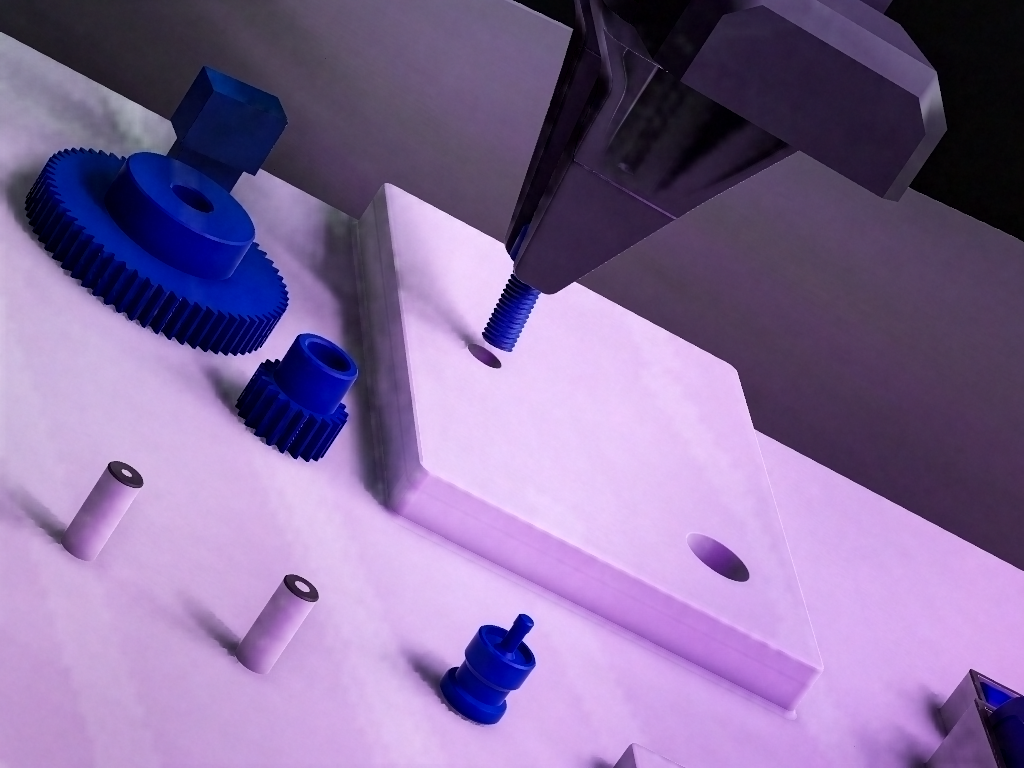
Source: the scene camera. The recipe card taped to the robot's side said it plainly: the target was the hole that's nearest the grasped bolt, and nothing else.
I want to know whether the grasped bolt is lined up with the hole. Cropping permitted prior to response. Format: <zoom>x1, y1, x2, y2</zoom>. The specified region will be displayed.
<zoom>410, 230, 560, 380</zoom>
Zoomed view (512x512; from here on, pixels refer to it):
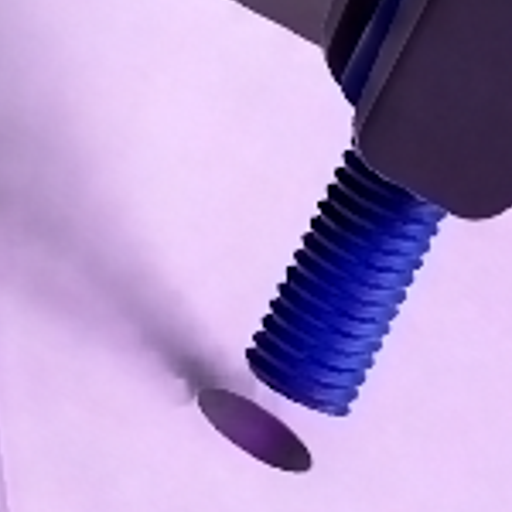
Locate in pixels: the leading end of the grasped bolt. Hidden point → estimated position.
[295, 386]
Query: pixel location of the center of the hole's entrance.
[255, 428]
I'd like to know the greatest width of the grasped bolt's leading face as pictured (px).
122 px
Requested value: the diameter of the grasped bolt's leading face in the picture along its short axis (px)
35 px
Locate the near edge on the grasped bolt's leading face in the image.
[285, 400]
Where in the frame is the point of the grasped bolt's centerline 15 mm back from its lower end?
[392, 196]
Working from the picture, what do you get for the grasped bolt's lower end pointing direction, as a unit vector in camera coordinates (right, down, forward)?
[-0.44, 0.85, 0.29]
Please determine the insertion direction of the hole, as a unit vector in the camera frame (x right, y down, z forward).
[-0.53, 0.77, 0.35]
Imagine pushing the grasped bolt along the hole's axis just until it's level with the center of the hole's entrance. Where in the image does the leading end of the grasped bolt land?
[264, 432]
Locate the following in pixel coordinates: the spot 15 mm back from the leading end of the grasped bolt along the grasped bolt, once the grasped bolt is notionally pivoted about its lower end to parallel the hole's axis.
[412, 213]
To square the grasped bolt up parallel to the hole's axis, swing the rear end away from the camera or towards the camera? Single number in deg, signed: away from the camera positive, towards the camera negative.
-3
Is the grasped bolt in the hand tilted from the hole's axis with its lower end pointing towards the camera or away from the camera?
Towards
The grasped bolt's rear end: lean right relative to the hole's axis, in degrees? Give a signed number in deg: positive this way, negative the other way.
-7
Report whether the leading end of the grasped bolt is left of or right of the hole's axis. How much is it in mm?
Right, 1 mm
